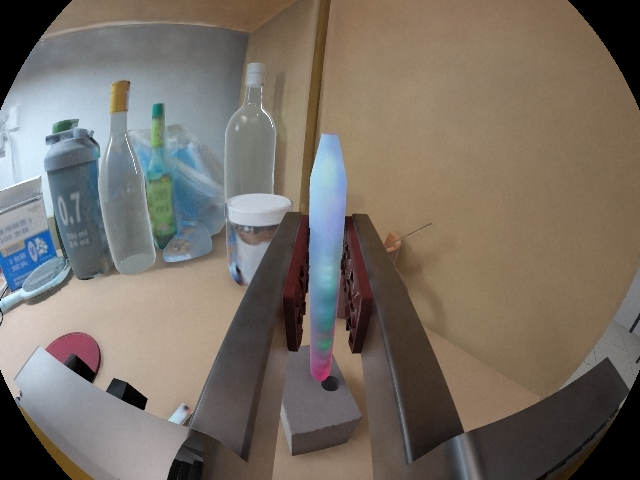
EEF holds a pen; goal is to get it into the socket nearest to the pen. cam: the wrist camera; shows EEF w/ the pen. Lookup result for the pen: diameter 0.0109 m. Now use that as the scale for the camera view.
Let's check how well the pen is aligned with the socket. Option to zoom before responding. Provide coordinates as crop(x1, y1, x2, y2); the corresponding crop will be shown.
crop(260, 320, 360, 420)
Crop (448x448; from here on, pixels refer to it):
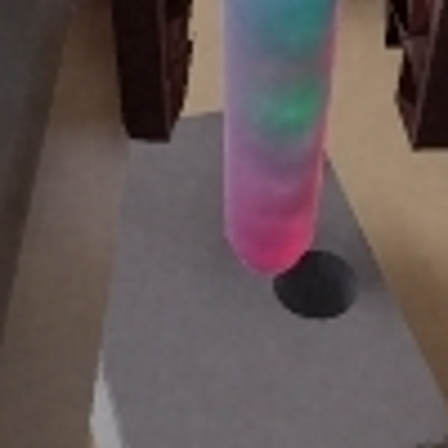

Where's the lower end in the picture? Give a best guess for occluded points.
(269, 248)

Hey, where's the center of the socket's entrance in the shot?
(316, 284)

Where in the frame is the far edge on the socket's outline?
(322, 250)

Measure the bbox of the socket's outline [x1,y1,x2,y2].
[273, 250, 358, 319]

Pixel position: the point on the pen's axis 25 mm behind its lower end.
(273, 157)

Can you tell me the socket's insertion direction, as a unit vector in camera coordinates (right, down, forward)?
[-0.09, 0.91, 0.40]

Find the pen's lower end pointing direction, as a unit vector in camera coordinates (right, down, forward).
[-0.02, 0.85, 0.53]

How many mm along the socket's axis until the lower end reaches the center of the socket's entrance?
8 mm

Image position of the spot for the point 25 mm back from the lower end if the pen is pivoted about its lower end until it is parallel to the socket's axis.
(289, 132)

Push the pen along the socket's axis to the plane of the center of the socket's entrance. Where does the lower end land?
(263, 280)

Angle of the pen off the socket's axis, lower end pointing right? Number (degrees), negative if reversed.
3

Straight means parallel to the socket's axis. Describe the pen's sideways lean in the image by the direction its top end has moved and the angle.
Left, 3°

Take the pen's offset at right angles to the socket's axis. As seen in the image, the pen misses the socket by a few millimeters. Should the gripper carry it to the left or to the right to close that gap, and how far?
To the right, 7 mm

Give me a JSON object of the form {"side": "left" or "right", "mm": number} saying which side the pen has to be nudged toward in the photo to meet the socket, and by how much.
{"side": "right", "mm": 7}

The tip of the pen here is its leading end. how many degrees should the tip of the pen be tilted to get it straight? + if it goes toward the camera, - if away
+9°

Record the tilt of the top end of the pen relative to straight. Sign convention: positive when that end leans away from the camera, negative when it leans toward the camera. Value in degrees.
-9°
